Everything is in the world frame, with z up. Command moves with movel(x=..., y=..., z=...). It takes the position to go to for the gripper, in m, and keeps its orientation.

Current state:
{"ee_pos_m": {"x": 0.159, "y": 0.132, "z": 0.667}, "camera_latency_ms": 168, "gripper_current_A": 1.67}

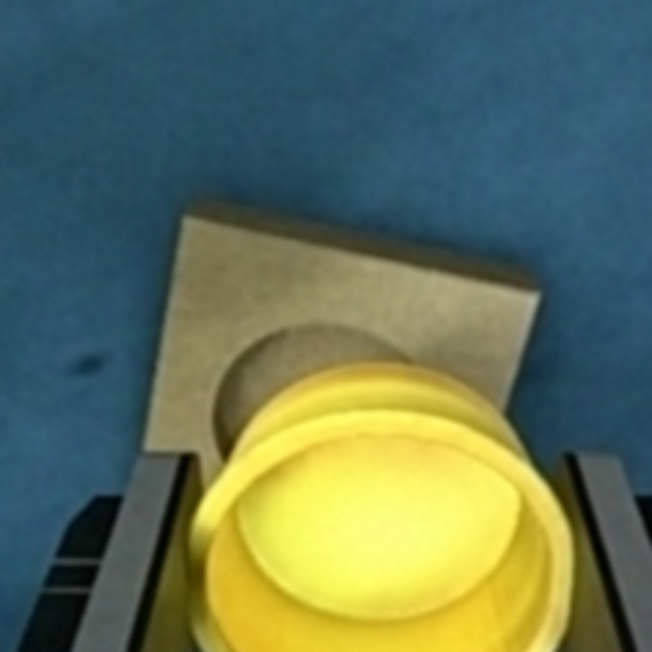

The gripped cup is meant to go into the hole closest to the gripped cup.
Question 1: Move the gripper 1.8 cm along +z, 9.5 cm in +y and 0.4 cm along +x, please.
movel(x=0.163, y=0.227, z=0.685)
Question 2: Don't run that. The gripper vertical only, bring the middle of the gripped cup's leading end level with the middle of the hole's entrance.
movel(x=0.159, y=0.132, z=0.604)
